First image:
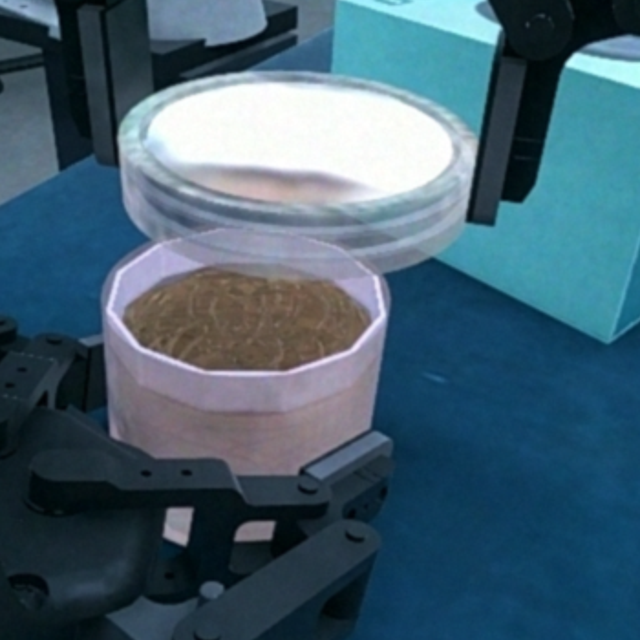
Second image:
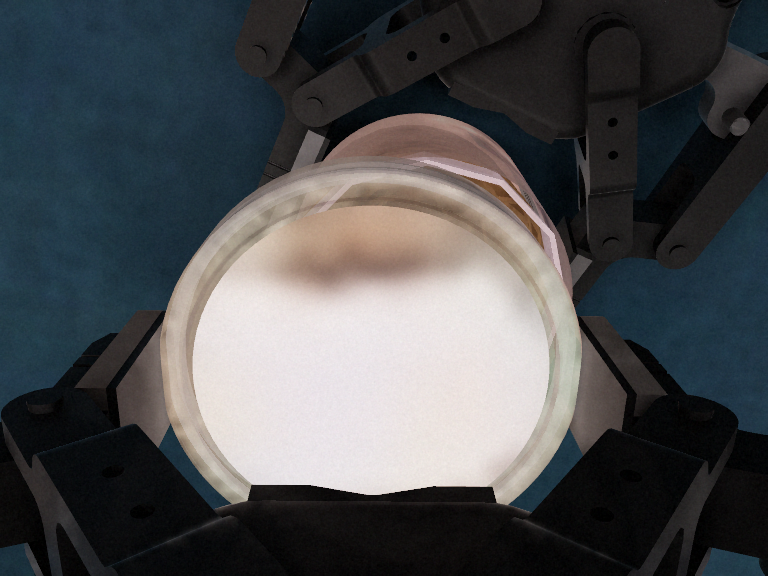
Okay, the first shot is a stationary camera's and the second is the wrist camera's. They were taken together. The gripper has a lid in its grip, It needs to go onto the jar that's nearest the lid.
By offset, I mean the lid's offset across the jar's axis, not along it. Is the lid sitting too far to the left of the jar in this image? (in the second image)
Yes
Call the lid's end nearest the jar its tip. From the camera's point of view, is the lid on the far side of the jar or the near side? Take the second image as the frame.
The near side
